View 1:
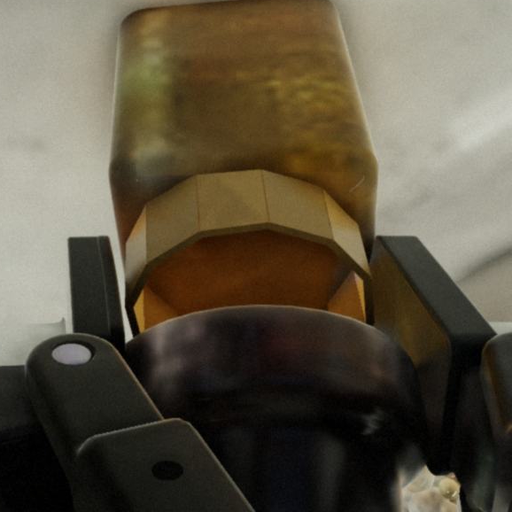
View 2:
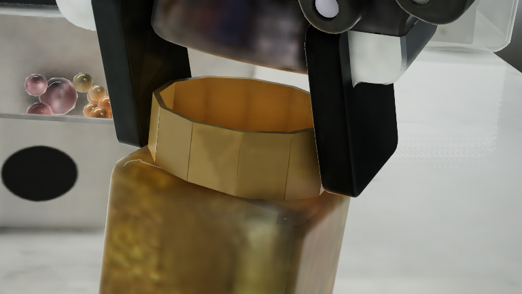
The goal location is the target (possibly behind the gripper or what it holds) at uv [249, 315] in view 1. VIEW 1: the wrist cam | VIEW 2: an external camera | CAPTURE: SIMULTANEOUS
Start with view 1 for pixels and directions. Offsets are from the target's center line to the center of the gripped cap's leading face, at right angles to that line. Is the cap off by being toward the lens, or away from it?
Away from the lens, 3.4 mm.
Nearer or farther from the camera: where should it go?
nearer
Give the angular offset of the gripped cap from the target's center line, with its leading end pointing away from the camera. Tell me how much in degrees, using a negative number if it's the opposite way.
-10
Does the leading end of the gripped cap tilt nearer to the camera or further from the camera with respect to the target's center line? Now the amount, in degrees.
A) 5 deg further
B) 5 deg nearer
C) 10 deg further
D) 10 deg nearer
D
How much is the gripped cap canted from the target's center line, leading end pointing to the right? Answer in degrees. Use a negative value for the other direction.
2
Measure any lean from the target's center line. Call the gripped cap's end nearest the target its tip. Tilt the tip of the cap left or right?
Left
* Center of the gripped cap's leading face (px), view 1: [255, 375]
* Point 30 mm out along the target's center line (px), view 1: [268, 479]
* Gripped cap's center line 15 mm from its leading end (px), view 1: [262, 468]
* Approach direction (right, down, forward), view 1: [0.06, -0.62, 0.78]
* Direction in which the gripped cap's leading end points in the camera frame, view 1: [0.06, -0.76, 0.65]
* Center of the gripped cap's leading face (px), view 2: [257, 56]
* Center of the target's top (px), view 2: [246, 103]
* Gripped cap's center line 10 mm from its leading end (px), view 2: [267, 9]
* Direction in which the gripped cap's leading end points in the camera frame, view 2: [-0.20, 0.97, 0.16]
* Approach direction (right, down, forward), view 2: [-0.11, 0.94, 0.32]
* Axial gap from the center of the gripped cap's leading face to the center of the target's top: 9.3 mm
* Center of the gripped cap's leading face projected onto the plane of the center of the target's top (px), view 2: [252, 99]
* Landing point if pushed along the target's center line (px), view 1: [250, 329]
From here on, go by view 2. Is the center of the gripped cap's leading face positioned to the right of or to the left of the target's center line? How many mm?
1.2 mm right
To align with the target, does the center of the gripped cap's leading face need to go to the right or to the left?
Left
